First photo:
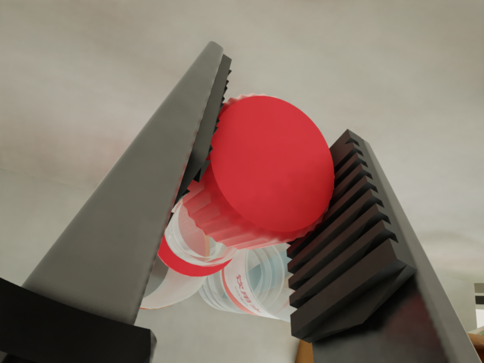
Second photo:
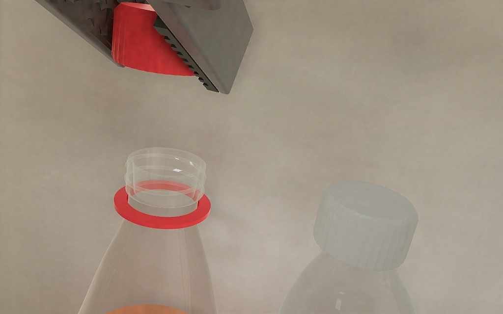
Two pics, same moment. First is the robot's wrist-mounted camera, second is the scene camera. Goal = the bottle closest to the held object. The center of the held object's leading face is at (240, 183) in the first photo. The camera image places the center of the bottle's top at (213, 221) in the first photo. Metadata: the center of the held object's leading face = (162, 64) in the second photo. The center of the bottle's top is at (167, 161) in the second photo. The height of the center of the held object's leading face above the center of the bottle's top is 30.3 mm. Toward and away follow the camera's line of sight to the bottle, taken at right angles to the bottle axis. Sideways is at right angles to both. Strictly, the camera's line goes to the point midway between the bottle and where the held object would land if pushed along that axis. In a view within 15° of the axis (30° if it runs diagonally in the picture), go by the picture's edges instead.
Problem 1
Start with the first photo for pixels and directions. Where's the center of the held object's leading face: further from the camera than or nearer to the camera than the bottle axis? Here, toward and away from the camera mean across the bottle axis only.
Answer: nearer
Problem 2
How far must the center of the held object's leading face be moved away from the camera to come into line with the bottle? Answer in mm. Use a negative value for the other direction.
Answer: +2.8
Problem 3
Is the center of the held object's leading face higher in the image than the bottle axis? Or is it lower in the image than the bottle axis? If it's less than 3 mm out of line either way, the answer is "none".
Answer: higher
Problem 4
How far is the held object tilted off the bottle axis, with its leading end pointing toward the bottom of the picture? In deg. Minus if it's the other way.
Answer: +1
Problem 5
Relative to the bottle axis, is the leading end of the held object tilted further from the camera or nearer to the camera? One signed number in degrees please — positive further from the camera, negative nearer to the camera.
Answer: 0
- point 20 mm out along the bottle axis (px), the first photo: (241, 208)
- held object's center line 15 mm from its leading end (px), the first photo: (273, 162)
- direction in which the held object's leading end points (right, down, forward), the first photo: [-0.43, 0.27, 0.86]
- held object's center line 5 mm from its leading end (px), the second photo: (164, 48)
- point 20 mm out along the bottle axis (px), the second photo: (173, 102)
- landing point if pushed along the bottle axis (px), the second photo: (154, 155)
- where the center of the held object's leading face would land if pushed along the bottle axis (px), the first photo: (197, 208)
